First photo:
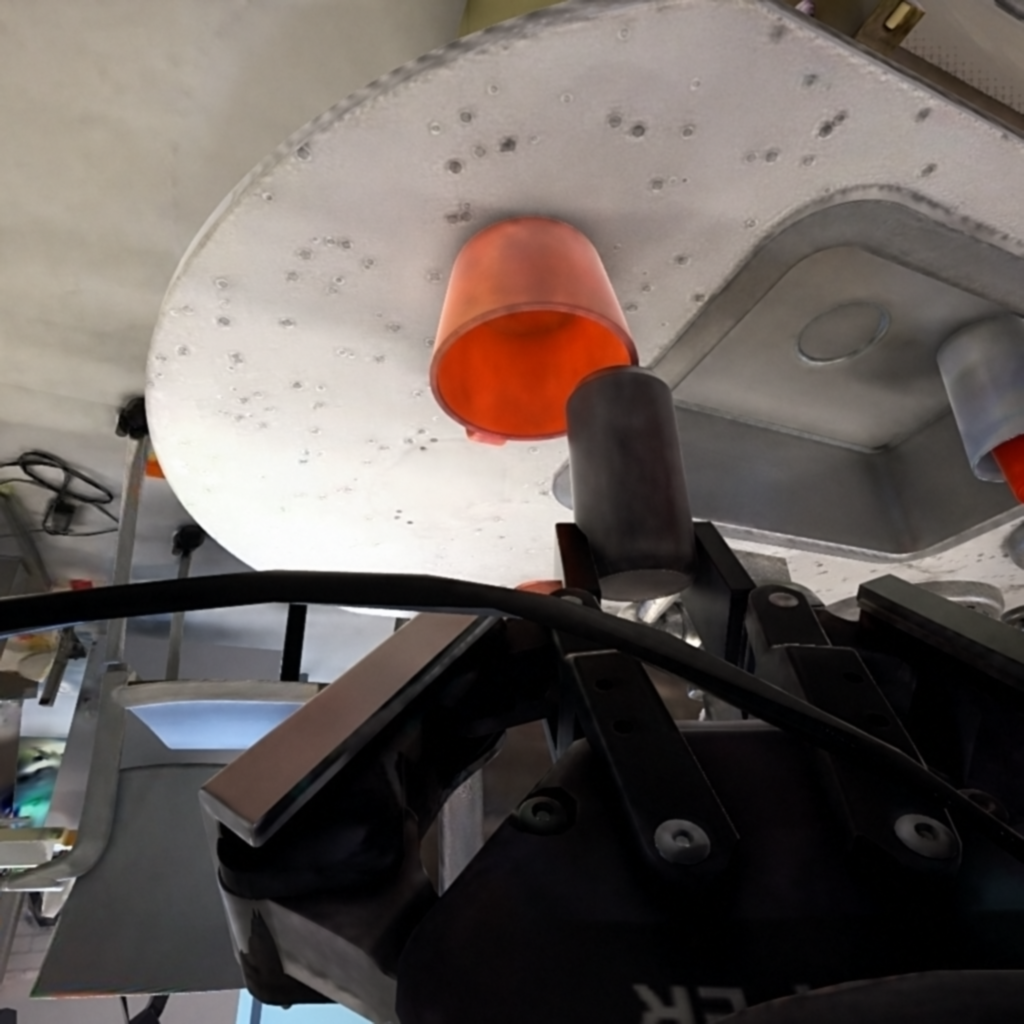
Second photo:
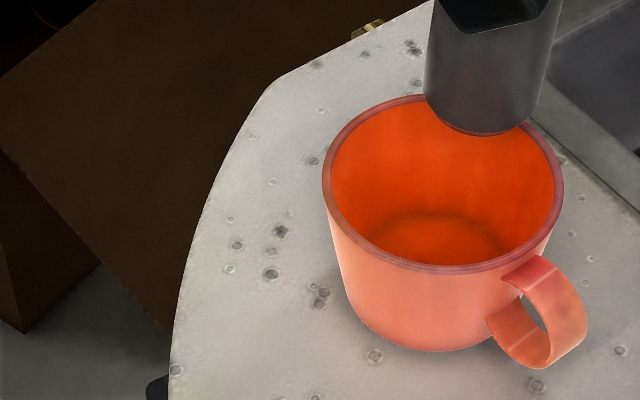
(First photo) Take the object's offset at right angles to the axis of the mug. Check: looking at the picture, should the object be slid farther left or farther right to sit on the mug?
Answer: Farther left

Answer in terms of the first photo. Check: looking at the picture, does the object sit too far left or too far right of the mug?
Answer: Too far right

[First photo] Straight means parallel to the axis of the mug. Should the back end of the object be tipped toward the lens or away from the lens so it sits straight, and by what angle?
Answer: Toward the lens, 4°

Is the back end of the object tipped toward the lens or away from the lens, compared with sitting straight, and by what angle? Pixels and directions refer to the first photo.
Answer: Away from the lens, 4°
